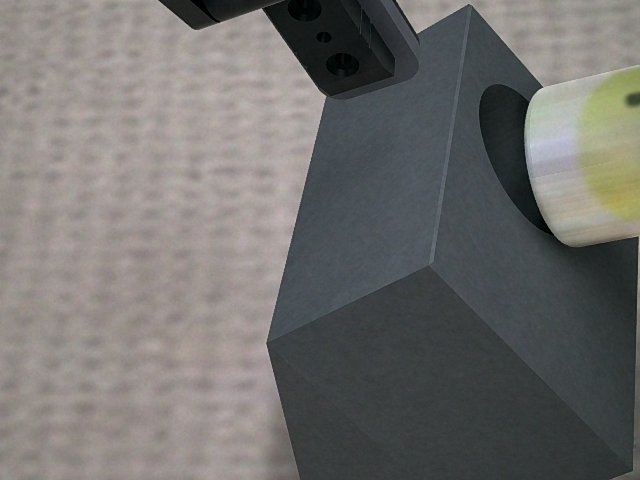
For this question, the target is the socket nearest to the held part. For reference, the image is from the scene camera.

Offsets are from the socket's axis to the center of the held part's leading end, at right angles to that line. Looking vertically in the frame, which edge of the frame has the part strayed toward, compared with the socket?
The bottom edge
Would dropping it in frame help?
No
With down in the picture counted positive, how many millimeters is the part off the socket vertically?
4.7 mm
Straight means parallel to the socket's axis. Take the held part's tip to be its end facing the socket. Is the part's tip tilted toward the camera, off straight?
Yes.
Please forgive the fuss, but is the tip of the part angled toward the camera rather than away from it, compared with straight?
Yes
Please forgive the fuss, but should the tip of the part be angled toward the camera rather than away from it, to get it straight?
No
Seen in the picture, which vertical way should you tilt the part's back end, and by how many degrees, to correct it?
Up, 14°
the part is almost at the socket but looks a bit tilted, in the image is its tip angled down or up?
its tip is angled up.
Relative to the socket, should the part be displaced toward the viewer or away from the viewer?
Toward the viewer
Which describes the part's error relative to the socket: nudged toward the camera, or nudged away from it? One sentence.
It's nudged away from the camera.
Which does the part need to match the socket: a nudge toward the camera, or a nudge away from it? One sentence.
It needs a nudge toward the camera.
